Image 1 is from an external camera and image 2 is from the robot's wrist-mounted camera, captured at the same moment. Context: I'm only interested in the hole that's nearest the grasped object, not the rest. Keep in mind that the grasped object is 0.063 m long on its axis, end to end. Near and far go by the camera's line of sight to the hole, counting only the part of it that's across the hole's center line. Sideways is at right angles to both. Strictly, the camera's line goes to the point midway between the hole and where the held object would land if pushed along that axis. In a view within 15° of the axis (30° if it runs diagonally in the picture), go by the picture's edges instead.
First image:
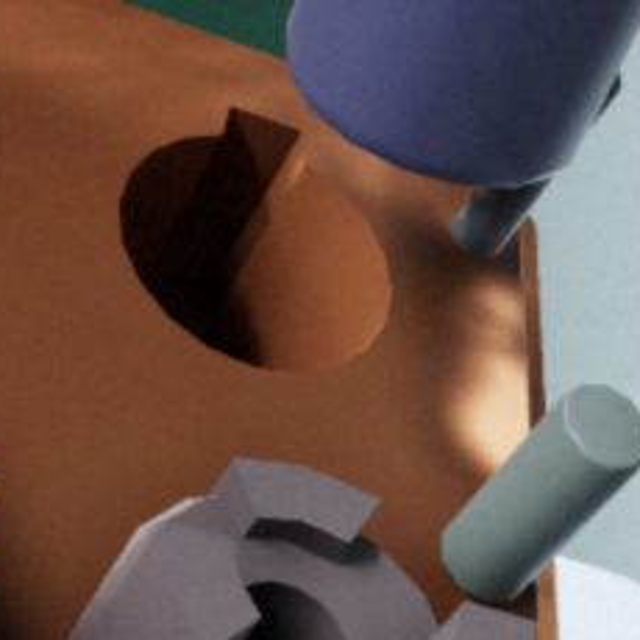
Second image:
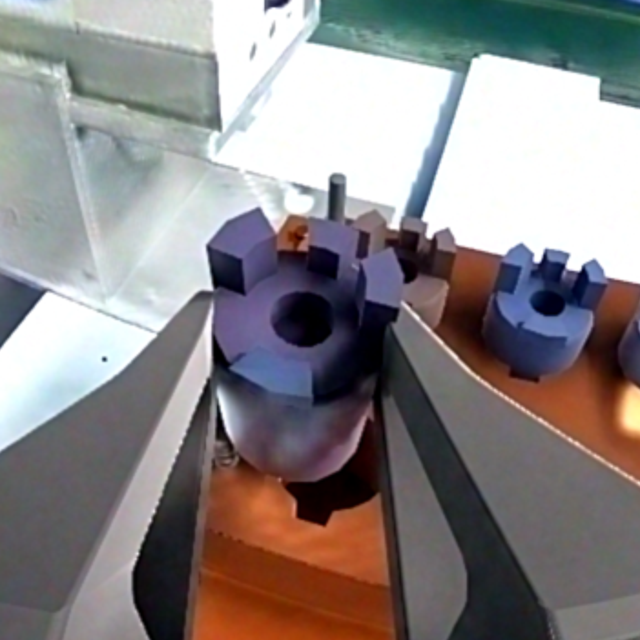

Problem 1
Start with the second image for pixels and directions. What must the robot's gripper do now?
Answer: Tilt the grasped object's top 11° away from the camera, pivoting on its leading end. Move the grasped object 9 mm right. Then guide it straight in.
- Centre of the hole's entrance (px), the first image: (259,234)
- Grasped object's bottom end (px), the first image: (428,98)
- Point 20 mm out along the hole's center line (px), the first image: (342,96)
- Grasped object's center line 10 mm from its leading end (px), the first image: (469,7)
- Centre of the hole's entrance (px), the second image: (331,464)
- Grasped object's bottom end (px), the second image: (294,421)
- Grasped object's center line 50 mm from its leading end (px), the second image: (297,320)
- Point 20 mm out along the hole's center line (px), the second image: (334,424)
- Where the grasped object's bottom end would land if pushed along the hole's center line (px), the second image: (294,463)
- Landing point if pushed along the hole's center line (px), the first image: (336,239)
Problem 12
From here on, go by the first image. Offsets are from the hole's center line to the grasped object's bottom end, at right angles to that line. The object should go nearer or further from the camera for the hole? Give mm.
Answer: Nearer, 6 mm.
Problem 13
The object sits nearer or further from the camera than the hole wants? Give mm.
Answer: Further, 6 mm.
